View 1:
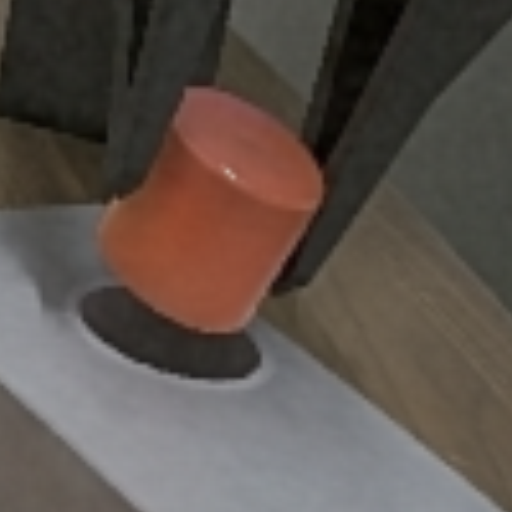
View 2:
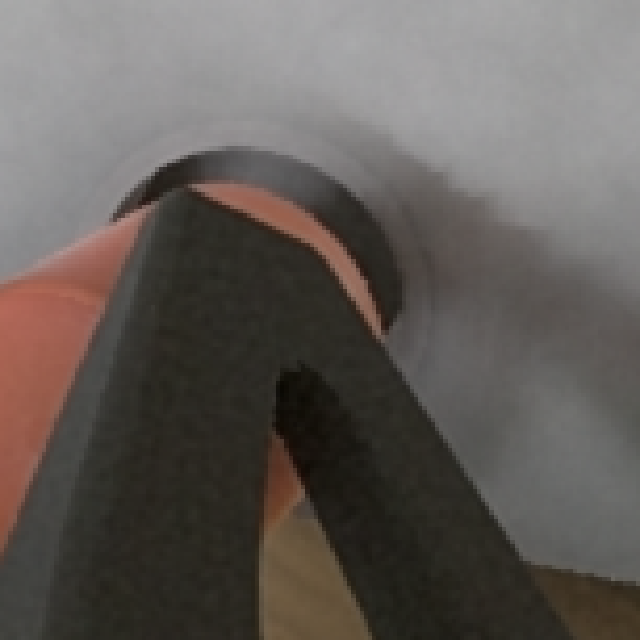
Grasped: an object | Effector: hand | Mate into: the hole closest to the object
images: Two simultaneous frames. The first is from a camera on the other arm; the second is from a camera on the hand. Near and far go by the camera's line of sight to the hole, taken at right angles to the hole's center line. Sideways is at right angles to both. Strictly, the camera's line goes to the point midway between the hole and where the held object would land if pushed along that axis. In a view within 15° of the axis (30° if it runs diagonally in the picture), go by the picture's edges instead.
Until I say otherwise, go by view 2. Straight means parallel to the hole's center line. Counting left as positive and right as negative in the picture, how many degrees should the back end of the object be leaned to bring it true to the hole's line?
-15°
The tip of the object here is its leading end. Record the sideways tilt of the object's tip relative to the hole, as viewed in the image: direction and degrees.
Right, 15°
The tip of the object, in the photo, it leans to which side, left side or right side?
right
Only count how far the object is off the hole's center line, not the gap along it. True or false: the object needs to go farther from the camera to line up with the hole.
True
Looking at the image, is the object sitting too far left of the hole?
No
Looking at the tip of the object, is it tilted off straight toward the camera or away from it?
Toward
